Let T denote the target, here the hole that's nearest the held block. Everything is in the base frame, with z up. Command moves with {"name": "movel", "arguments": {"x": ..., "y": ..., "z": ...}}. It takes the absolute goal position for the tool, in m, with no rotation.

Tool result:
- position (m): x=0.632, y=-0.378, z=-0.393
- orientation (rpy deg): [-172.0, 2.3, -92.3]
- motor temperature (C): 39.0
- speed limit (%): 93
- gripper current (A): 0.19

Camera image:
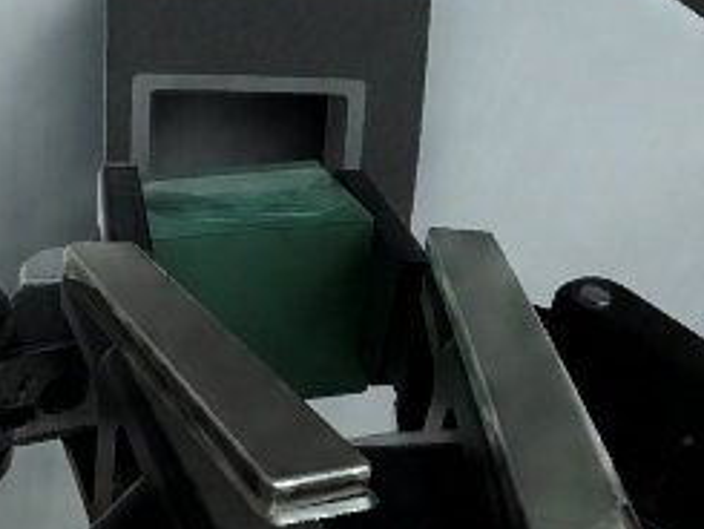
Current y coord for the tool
-0.378
